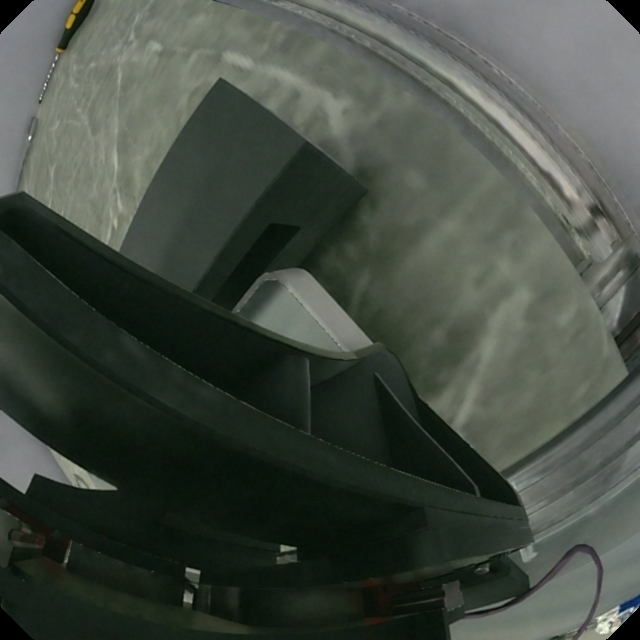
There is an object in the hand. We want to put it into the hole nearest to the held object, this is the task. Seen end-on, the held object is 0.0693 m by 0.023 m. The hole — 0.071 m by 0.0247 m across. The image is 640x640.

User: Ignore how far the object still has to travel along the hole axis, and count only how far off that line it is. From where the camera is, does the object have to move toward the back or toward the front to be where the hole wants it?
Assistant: front
